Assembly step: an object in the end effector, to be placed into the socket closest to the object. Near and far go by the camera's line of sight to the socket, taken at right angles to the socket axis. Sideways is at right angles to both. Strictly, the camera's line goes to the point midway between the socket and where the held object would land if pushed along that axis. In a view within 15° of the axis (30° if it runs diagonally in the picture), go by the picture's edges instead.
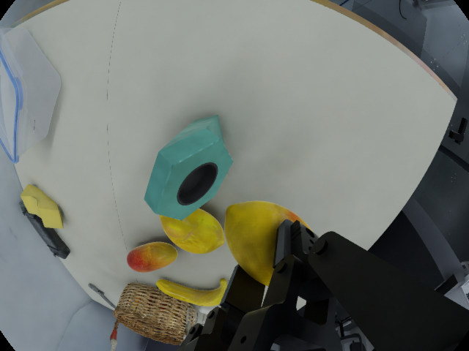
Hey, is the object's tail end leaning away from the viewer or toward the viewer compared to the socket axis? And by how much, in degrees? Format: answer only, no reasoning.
Away, 8°
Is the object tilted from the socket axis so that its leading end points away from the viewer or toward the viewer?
Toward
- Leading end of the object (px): x=227, y=207
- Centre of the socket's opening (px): x=198, y=184
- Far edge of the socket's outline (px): x=206, y=191
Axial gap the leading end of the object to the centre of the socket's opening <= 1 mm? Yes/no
No
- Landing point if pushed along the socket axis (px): x=200, y=182
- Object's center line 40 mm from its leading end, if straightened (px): x=273, y=246
